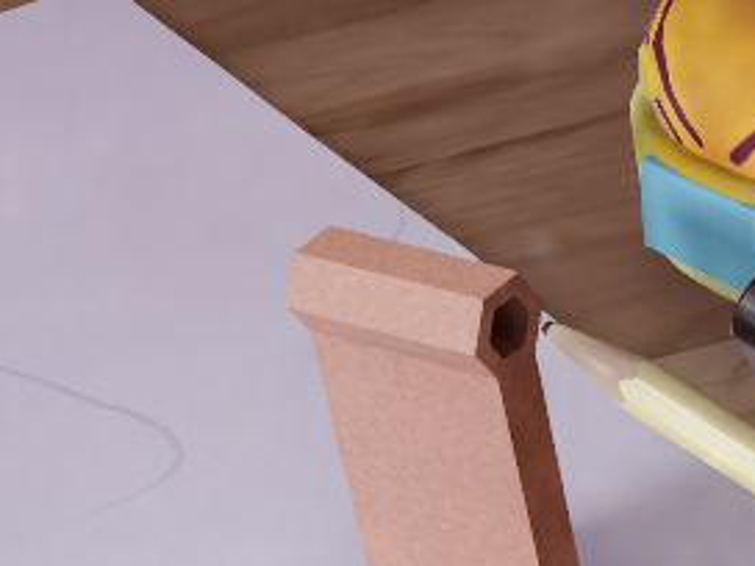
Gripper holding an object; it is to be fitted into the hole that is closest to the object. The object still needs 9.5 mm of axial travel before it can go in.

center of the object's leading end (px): (543, 324)
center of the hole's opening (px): (509, 327)
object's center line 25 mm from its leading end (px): (689, 417)
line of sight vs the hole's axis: 53 degrees
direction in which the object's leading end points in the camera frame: [-0.76, -0.48, 0.44]
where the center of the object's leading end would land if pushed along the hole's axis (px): (487, 310)
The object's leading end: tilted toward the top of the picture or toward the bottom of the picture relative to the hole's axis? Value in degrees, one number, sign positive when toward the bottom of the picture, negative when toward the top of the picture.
-16
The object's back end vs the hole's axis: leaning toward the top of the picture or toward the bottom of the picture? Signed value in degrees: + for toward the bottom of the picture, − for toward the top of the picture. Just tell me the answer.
16
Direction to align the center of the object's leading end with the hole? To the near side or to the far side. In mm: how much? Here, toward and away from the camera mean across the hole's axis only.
far side, 5.5 mm
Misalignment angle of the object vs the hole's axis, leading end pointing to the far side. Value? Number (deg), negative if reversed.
-10
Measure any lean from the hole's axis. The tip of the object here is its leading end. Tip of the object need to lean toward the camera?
No
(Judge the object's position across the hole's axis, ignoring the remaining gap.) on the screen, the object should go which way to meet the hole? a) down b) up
a
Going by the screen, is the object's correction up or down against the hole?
The correction is down on the screen.
